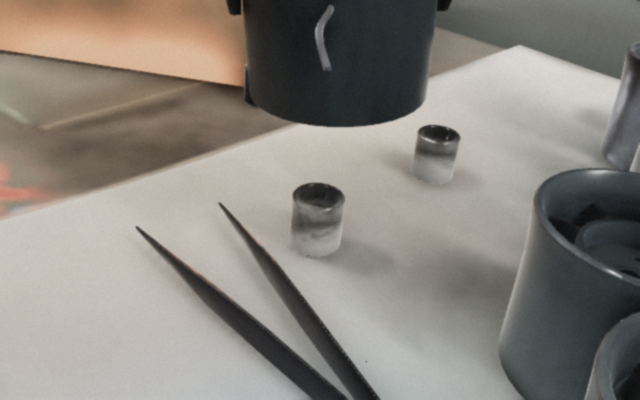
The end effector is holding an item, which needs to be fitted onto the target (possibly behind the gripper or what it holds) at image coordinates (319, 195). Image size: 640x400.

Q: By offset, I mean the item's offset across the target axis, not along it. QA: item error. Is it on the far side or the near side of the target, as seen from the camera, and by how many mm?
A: Near side, 4.8 mm
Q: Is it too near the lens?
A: Yes
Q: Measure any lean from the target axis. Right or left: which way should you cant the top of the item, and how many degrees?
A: Right, 4 degrees
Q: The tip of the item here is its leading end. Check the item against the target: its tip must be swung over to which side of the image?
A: Left
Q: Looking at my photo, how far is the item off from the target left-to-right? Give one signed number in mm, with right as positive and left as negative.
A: +2.5 mm
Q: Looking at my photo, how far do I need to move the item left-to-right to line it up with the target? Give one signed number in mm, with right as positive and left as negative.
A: -2.5 mm
